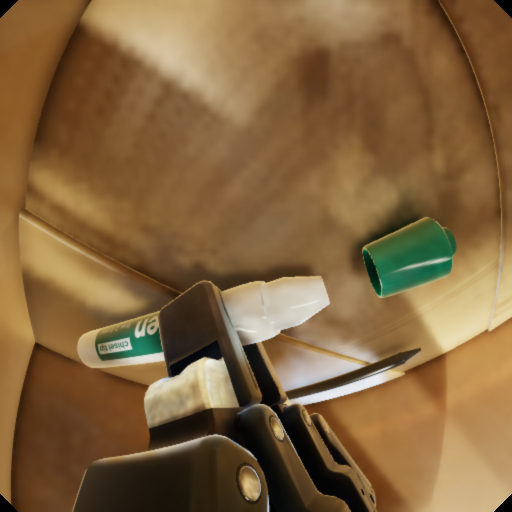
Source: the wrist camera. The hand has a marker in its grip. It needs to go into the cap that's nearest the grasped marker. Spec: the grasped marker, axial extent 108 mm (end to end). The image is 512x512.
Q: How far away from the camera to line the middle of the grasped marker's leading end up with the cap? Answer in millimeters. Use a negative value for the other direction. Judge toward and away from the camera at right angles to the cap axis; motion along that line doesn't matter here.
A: 3.0

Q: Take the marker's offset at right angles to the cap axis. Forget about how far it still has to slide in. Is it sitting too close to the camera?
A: Yes
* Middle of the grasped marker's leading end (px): (325, 289)
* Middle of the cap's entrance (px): (372, 272)
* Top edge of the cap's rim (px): (363, 249)
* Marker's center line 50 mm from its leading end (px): (179, 332)
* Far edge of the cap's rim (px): (368, 274)
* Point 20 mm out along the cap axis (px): (308, 295)
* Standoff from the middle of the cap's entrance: 14.7 mm
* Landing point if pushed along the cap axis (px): (374, 272)
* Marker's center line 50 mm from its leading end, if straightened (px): (179, 332)
